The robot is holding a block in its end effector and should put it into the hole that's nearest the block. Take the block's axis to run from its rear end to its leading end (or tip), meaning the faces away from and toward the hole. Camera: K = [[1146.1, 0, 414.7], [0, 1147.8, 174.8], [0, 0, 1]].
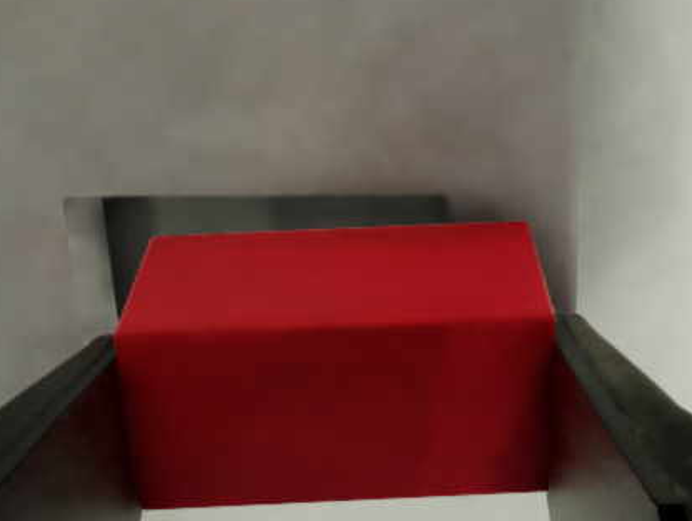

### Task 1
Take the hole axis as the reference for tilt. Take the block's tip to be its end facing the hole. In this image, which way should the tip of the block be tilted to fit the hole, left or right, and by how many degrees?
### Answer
Right, 6.1 degrees
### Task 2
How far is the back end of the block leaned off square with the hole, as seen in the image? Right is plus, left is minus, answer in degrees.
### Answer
6.1°
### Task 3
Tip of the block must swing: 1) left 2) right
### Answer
2
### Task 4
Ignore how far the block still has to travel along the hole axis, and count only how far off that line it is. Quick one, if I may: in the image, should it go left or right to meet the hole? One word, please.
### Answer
left
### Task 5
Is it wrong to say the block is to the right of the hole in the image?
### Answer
No
